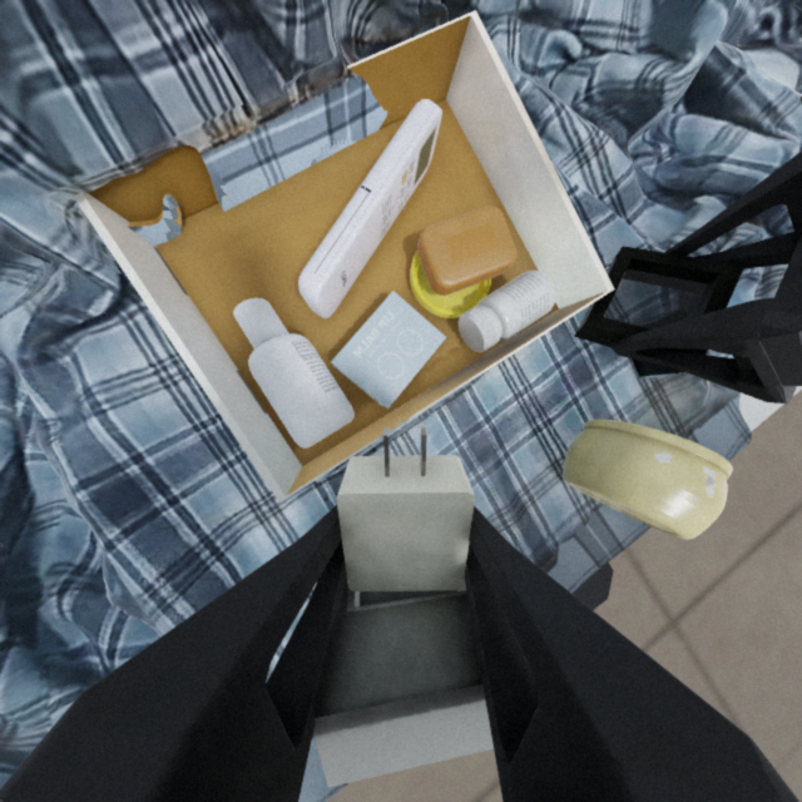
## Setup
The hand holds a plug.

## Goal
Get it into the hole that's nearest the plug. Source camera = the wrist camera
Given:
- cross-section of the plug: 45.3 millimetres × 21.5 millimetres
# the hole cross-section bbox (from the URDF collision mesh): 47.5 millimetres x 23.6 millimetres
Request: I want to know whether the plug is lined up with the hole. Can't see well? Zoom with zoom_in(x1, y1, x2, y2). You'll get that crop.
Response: zoom_in(270, 360, 590, 680)
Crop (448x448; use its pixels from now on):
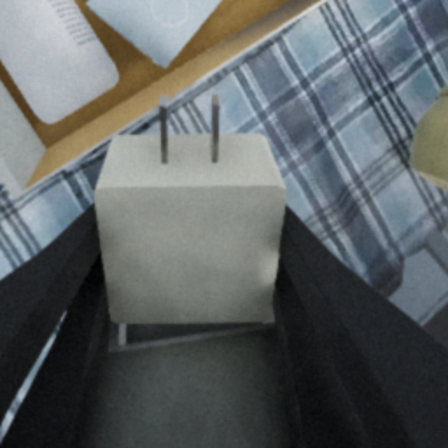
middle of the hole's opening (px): (196,292)
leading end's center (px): (189,286)
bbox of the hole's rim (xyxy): [118, 250, 283, 346]
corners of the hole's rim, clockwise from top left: (122,267), (256,250), (283,320), (118,346)
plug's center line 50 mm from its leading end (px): (189,153)
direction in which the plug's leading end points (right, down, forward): [0.01, 0.93, 0.36]
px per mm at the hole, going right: 3.2
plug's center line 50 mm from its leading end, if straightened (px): (188,149)
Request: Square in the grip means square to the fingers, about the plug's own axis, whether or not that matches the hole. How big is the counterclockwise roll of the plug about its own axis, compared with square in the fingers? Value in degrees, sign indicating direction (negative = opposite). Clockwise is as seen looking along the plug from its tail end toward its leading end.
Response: +3
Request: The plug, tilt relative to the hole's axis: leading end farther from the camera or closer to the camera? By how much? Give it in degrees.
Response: farther, 2°
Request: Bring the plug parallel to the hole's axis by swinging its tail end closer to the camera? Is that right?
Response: no
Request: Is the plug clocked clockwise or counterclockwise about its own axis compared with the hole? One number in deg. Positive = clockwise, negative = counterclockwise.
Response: +7
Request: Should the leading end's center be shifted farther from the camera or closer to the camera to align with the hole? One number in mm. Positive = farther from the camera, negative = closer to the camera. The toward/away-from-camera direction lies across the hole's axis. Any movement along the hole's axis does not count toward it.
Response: +0.5
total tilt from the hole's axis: 2°
